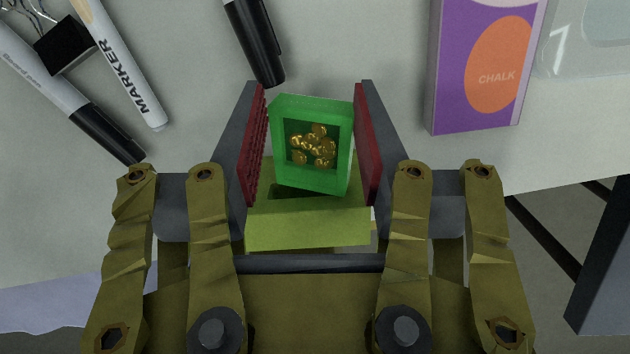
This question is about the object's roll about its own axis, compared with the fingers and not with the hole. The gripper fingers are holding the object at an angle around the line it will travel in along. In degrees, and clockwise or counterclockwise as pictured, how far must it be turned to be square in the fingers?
17 degrees, counterclockwise

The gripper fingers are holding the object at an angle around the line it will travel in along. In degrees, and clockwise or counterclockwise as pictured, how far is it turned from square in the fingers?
17 degrees, clockwise

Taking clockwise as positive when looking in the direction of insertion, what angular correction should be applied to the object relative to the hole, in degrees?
-16°

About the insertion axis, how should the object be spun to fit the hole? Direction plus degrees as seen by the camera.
CCW 16°

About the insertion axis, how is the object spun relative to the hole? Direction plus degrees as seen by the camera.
CW 16°

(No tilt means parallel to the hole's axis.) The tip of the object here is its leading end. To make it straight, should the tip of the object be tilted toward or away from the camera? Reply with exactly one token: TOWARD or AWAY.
TOWARD

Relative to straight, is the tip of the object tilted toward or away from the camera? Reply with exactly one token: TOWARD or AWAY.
AWAY

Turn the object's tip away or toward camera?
toward

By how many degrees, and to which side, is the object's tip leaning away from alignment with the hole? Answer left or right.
4 degrees, left

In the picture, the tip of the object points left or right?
left

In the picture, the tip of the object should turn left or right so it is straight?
right

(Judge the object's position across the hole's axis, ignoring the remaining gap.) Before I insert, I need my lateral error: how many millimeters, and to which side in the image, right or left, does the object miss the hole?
6.8 mm, right

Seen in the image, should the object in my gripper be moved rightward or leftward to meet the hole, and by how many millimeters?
Leftward, 6.8 mm

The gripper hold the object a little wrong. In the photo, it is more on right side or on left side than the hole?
Right side
